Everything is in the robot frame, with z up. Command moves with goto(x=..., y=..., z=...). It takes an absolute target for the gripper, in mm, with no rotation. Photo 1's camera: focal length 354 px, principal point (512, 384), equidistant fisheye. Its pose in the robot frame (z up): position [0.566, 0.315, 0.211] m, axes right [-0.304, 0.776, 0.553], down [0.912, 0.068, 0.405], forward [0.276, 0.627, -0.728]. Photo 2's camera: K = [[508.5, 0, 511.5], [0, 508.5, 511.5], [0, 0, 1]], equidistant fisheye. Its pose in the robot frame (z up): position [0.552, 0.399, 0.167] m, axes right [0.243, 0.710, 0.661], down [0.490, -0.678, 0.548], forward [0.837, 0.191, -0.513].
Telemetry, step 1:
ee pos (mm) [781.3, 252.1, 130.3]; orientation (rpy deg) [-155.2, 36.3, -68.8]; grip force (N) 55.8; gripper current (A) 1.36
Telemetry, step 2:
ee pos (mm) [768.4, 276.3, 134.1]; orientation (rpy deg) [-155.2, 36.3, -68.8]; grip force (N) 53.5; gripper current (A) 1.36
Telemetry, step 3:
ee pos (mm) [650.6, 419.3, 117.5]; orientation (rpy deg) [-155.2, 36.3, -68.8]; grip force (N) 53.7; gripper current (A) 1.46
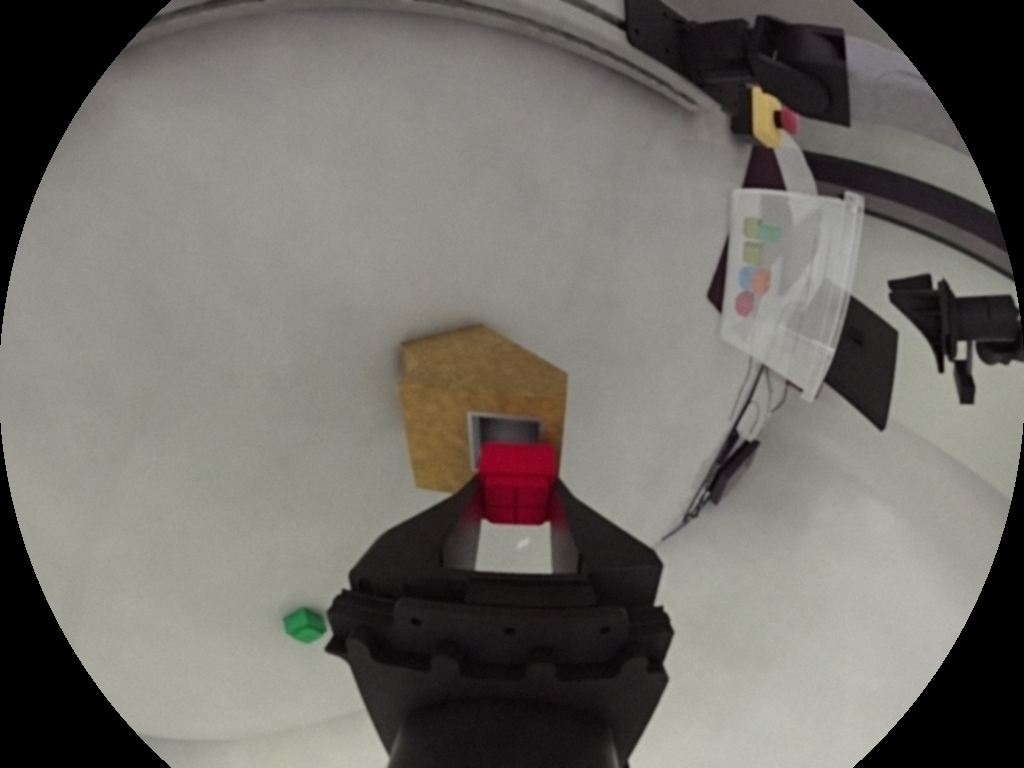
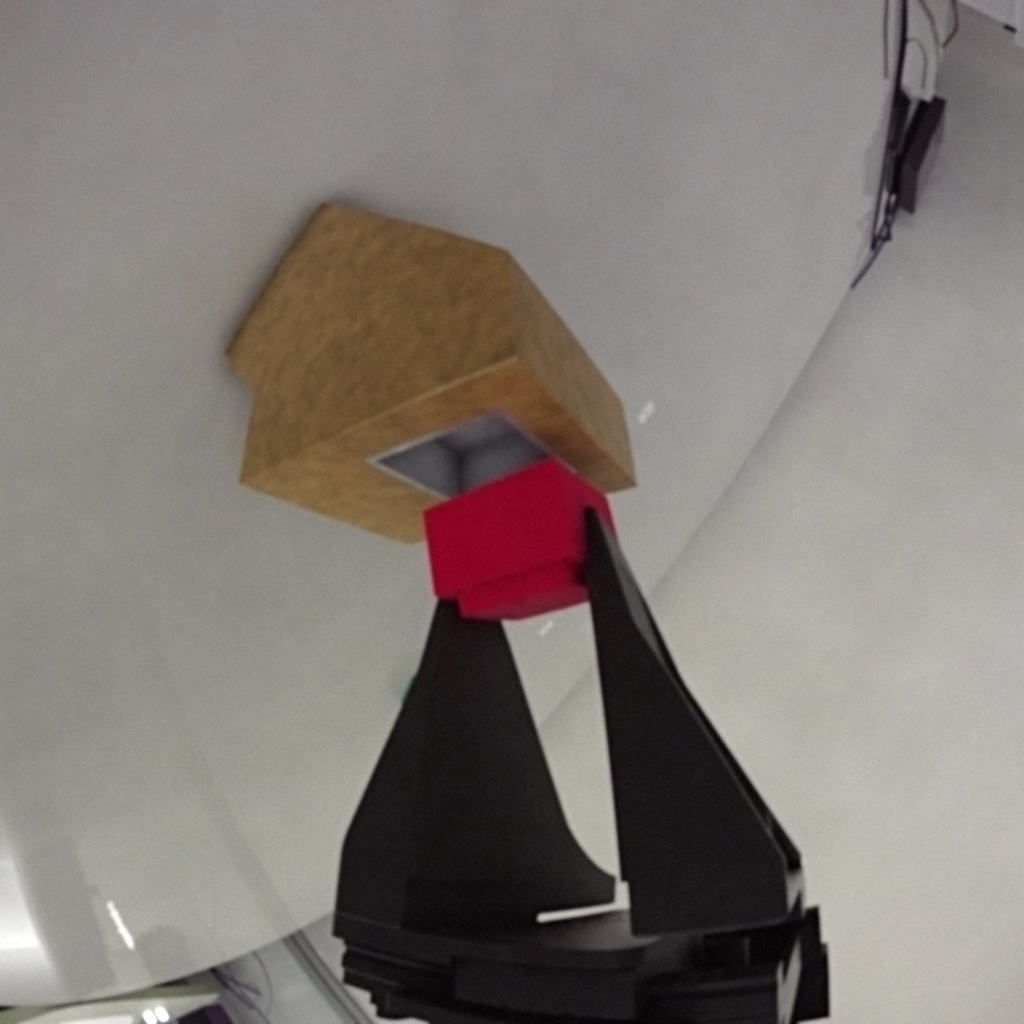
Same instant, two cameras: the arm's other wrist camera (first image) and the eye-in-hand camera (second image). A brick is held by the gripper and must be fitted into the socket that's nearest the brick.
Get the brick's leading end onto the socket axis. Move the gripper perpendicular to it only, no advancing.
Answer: goto(x=647.3, y=411.9, z=111.7)
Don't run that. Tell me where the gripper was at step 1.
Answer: [781.3, 252.1, 130.3]
